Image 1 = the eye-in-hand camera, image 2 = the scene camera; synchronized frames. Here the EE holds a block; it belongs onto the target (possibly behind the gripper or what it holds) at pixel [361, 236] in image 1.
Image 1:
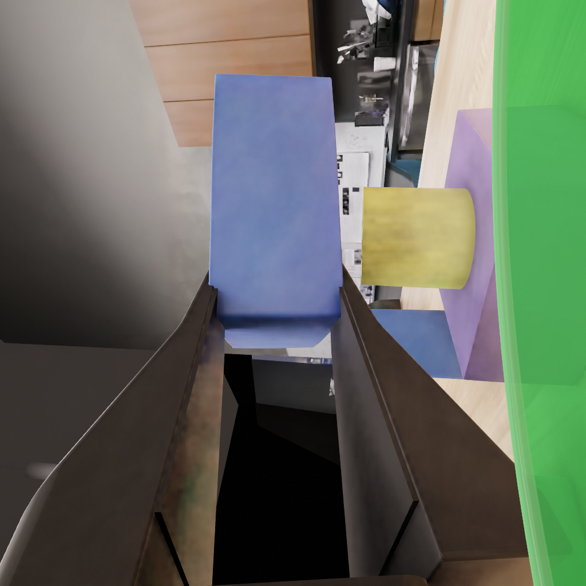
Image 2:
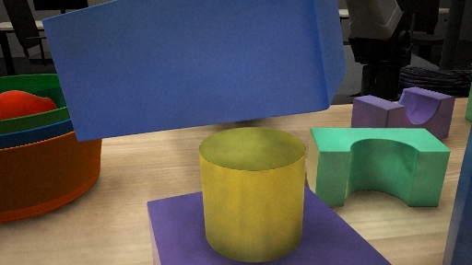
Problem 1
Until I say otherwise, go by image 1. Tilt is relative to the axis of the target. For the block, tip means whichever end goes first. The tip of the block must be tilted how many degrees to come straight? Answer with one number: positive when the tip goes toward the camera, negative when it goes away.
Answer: +13°
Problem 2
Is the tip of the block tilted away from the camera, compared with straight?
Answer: Yes
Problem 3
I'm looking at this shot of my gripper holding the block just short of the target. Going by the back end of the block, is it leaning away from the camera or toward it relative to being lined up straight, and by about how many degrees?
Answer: Toward the camera, 13°
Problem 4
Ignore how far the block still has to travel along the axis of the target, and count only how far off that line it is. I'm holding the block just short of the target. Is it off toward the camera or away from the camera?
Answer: It's off toward the camera.
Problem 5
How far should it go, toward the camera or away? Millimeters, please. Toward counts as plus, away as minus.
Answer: -9.0 mm
